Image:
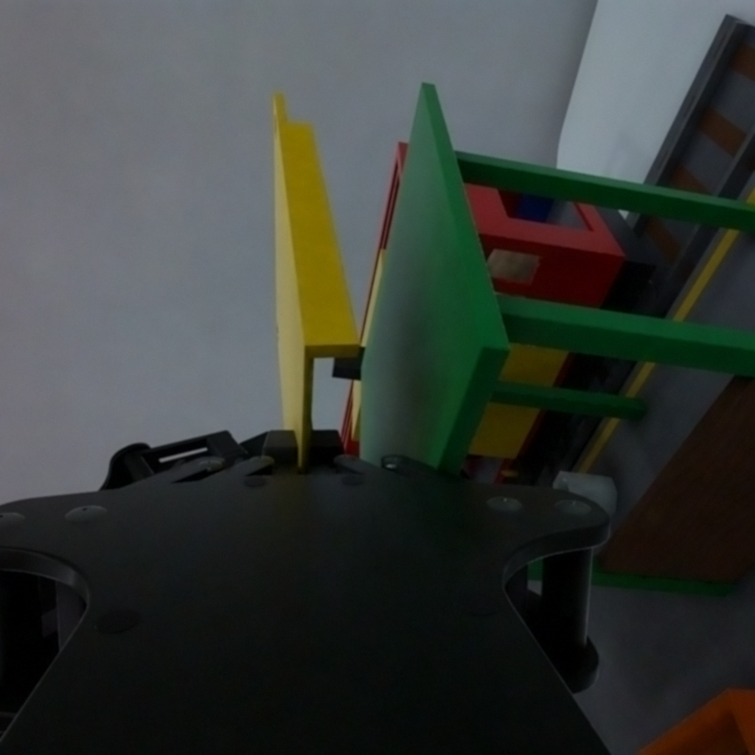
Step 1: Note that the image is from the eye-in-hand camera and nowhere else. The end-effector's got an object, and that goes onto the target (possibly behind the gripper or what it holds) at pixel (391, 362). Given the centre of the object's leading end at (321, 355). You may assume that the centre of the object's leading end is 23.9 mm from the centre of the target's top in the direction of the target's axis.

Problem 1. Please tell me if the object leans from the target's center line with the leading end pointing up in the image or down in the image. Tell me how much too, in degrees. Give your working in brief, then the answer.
Leading end at (321, 355)
10 mm back along its center line: (286, 356)
If it were straight, that would be at (287, 351)
The difference has a component of 5.5 px down in the image
At about 3.44 px/mm, that's 5.5 / 3.44 = 1.6 mm
Its tail end leans asin(1.6 / 10) = 9° that way, so its leading end points up in the image
=> Up, 9°

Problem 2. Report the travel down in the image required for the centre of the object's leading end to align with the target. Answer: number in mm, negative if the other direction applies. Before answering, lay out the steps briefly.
Leading end at (321, 355), target at (391, 362)
Gap along the axis ≈ 23.9 mm
Pushed straight on, it lands at (401, 366)
Its miss has a component of 2.6 px down in the image
Scale that way ≈ 3.16 px/mm
Offset = 2.6 / 3.16 = 0.8 mm
=> -0.8

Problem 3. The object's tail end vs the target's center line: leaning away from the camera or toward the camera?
Toward

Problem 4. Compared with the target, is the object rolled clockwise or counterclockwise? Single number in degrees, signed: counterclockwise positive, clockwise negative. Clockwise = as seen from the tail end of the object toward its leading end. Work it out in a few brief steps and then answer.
Across its leading end, its midline runs from (315, 457) to (329, 205)
Matched to the target, that would run from (315, 461) to (328, 202)
So it's rolled about 2° clockwise
=> -2

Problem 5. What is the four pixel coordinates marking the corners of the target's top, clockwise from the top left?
(421, 80), (483, 345), (355, 683), (361, 367)

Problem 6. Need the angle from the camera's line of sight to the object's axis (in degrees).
84°

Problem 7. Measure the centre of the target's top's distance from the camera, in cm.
19.9 cm
